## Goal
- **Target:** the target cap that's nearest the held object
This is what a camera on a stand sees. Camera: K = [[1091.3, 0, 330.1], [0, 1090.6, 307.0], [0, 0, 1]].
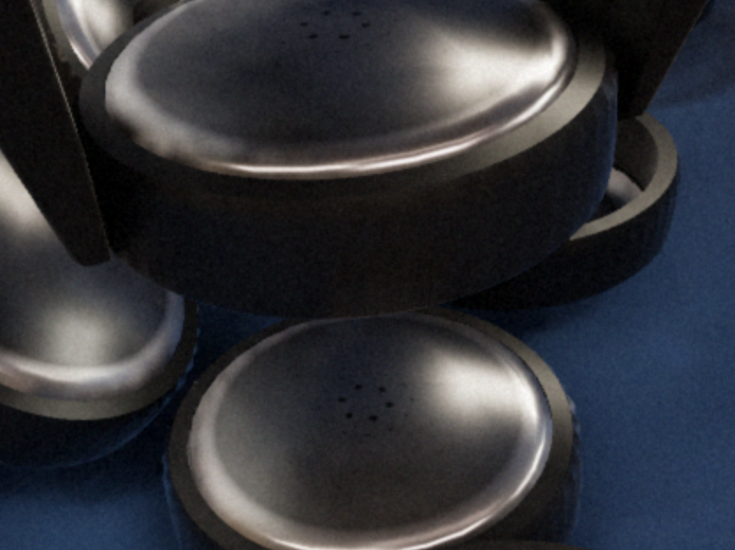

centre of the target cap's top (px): (365, 401)
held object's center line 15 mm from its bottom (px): (336, 37)
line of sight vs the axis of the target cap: 48°
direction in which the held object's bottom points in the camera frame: [0.09, 0.78, 0.61]
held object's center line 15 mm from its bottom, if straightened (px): (335, 36)
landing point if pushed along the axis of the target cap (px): (372, 409)
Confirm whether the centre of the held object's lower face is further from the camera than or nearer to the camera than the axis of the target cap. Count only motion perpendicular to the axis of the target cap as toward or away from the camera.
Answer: nearer
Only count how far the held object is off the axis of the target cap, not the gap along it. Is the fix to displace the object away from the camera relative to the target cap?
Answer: Yes
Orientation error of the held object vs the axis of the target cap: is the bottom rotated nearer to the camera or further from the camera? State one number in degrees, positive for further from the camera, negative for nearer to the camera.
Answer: 1
